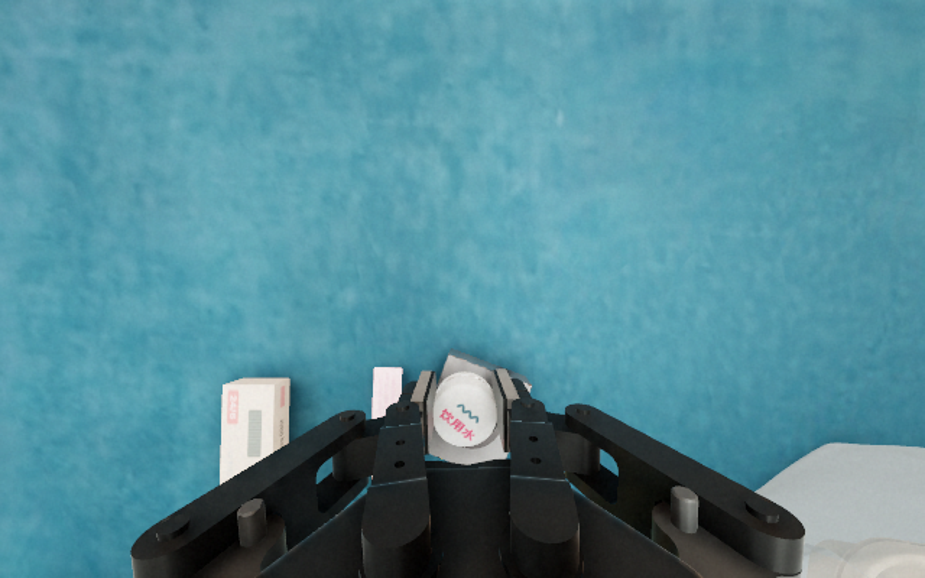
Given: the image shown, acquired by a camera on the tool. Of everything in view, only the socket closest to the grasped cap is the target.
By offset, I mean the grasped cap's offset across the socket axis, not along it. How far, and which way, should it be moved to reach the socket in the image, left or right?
4.3 mm right
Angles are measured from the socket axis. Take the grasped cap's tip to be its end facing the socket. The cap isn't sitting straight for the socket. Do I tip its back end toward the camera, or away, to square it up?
Toward
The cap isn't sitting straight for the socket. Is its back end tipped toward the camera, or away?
Away
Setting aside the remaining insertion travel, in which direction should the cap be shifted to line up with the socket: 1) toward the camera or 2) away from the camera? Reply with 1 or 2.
2
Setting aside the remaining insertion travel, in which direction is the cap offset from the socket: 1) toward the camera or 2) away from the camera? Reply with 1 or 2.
1
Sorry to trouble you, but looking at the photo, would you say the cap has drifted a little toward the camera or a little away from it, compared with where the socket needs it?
toward
